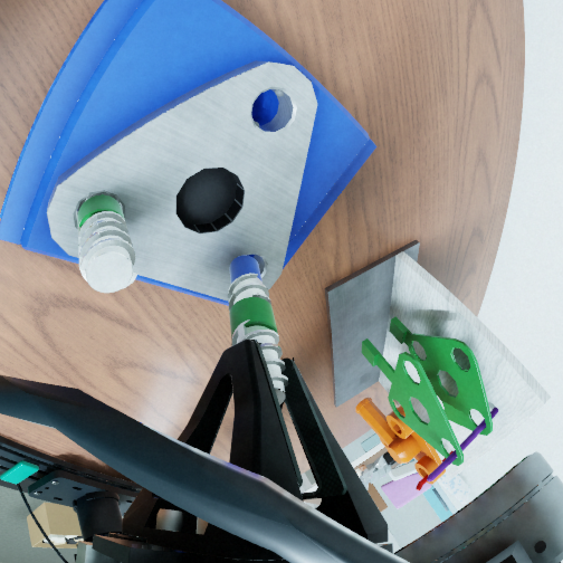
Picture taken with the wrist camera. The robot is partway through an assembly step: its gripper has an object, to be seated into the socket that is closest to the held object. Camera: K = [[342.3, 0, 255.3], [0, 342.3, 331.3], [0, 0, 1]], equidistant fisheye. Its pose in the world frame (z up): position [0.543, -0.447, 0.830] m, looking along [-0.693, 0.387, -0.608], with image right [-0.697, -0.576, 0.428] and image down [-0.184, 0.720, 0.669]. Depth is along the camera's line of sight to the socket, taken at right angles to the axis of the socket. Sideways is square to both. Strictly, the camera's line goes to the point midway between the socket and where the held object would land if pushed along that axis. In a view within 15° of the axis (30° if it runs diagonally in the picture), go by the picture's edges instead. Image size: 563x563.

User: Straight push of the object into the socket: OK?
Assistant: No. Tilt the object's tail end 16 degrees to the right and 10 degrees away from the viewer, pivoting on its leading end. Move the object 10.1 mm away from the viewer. Then guide it straight in.
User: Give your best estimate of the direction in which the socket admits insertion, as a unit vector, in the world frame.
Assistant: [0.00, 0.00, -1.00]
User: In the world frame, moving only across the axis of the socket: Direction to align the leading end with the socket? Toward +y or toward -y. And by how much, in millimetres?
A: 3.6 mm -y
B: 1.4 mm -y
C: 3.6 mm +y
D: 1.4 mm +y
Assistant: C
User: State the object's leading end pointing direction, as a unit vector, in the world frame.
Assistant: [-0.26, -0.19, -0.95]
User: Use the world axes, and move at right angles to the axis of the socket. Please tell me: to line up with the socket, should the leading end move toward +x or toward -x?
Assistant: -x
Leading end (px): (243, 264)
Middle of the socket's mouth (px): (249, 270)
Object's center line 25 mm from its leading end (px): (248, 293)
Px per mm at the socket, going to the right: 1.7
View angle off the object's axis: 35 degrees
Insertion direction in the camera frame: [-0.43, -0.67, 0.61]
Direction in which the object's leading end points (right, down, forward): [-0.11, -0.72, 0.69]
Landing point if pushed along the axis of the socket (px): (240, 260)
